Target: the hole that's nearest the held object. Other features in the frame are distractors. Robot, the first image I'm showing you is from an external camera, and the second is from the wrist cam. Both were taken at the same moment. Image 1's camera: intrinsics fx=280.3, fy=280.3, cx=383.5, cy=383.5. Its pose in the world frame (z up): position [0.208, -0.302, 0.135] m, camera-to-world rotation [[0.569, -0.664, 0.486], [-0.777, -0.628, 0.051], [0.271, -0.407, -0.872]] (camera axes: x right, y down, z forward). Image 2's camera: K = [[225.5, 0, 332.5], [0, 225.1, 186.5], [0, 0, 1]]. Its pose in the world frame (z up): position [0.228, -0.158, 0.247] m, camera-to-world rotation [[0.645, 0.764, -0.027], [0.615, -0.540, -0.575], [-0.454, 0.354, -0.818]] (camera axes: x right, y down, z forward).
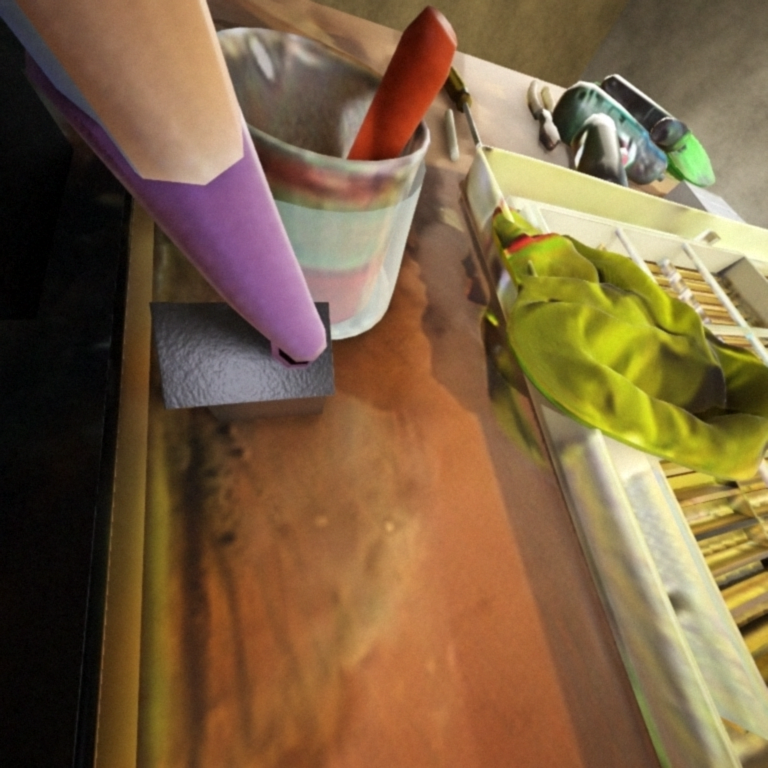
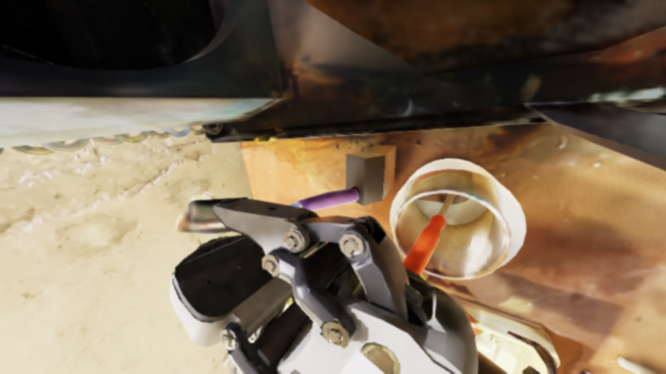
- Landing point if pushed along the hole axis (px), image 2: (356, 194)

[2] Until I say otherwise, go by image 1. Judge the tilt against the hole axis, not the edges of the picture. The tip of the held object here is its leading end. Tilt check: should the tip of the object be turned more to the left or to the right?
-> left

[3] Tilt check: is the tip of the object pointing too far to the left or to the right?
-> right

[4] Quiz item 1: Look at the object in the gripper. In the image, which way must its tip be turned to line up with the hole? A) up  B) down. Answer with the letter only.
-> A

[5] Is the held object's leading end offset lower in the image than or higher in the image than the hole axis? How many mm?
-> Higher, 1.2 mm
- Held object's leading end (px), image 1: (304, 340)
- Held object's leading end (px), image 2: (353, 195)
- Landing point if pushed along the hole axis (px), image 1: (304, 340)
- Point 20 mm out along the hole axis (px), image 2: (337, 196)
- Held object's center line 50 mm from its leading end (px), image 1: (206, 204)
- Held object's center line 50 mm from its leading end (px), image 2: (314, 202)
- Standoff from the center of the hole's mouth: 2.9 mm
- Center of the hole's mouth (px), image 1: (295, 344)
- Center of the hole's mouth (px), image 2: (355, 191)

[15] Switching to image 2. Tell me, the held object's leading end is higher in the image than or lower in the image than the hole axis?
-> Lower

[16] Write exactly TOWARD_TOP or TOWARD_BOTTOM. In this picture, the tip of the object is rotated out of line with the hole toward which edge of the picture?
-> TOWARD_BOTTOM
